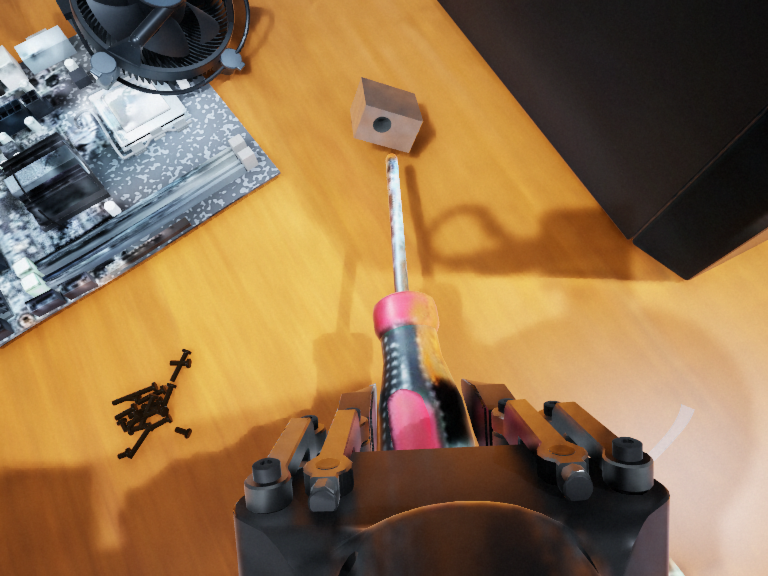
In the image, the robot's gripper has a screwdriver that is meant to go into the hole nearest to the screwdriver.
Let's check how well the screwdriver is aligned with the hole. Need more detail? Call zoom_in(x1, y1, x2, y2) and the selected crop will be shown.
zoom_in(350, 90, 450, 190)
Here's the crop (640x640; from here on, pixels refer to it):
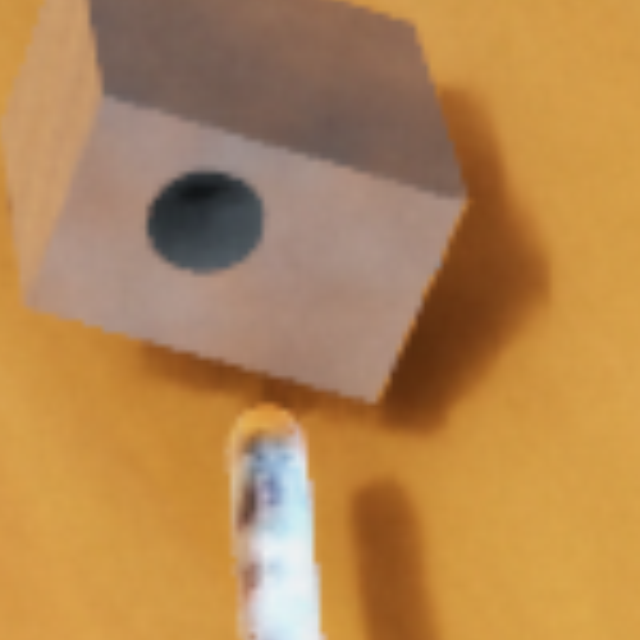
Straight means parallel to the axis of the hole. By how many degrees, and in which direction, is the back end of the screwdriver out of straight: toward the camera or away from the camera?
13°, away from the camera
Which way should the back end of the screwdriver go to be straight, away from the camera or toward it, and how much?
Toward the camera, 13 degrees.
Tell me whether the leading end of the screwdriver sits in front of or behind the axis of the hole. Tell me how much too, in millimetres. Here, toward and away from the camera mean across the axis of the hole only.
10 mm behind
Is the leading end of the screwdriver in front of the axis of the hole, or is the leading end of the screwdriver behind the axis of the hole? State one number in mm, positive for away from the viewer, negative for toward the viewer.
10
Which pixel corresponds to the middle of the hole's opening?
(205, 222)
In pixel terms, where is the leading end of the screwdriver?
(263, 425)
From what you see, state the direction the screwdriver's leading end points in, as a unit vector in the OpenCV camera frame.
[-0.10, -0.85, 0.52]
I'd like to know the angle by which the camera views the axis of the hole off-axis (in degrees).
30
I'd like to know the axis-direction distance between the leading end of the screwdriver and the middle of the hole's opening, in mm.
19
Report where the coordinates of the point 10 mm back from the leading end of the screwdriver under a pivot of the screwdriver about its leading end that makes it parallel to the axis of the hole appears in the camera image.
(276, 490)
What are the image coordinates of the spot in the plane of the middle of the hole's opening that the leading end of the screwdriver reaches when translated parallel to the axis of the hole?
(240, 313)
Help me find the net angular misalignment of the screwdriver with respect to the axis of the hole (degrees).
13
